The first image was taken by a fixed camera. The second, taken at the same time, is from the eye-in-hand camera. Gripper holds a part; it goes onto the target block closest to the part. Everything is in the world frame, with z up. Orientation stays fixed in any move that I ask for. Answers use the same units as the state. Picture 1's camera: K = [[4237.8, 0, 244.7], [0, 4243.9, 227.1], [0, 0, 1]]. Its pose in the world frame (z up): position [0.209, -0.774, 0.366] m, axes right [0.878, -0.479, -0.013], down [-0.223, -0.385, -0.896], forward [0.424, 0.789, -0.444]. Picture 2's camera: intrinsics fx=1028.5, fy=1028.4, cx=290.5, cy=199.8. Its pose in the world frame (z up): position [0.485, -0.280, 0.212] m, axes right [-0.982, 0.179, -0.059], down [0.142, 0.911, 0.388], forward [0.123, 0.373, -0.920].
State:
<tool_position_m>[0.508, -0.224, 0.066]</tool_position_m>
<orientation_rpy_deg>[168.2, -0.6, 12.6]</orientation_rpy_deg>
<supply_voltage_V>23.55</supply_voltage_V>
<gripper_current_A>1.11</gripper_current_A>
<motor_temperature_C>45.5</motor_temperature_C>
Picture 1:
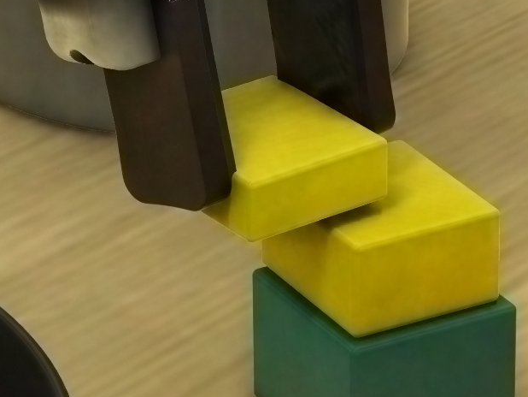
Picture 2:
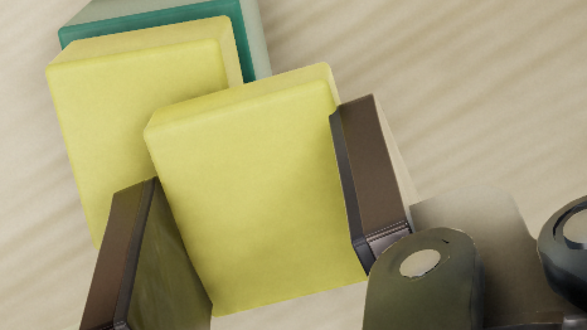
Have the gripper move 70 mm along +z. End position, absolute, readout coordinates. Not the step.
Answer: [0.508, -0.224, 0.136]
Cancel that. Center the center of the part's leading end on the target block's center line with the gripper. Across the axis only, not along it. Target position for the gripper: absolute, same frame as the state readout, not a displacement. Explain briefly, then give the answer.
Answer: Now at [0.508, -0.224, 0.066]
Move by [0.018, -0.007, 0.000]
x: 0.508 + 0.018 = 0.526
y: -0.224 - 0.007 = -0.231
z: 0.066 + 0.000 = 0.066
Answer: [0.526, -0.231, 0.066]
